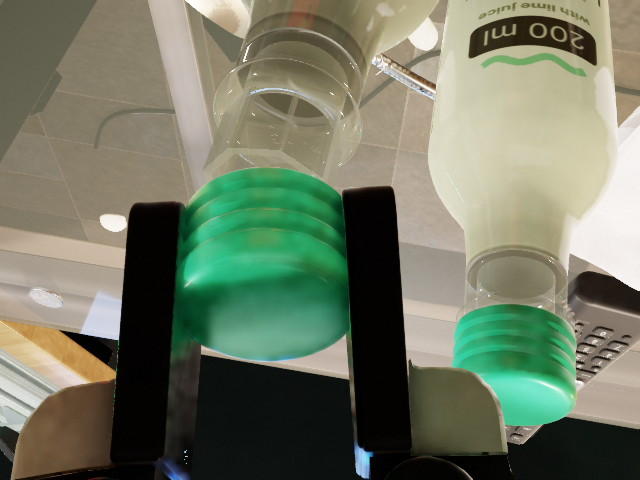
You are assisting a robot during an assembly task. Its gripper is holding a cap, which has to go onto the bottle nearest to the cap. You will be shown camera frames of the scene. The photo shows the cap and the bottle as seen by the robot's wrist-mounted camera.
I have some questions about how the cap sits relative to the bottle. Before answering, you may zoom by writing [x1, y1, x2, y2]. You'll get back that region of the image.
[180, 60, 480, 360]
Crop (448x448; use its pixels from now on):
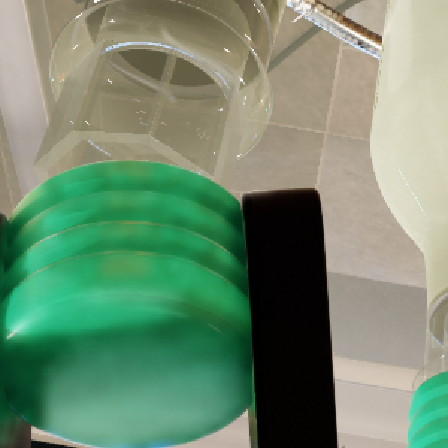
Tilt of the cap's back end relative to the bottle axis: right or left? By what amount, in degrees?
10° right
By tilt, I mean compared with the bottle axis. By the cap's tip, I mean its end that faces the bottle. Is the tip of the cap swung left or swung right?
It's swung left.
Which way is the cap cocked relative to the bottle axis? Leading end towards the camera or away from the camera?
Away
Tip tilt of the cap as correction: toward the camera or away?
As correction, the tip should be tilted 8° toward the camera.
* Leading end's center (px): (133, 247)
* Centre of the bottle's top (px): (128, 196)
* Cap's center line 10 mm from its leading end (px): (130, 324)
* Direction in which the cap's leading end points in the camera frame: [-0.02, -0.76, 0.65]
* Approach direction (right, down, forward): [0.18, -0.80, 0.58]
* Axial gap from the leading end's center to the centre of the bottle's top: 6 mm
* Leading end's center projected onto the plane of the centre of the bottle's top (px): (147, 199)
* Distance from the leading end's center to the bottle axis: 2 mm
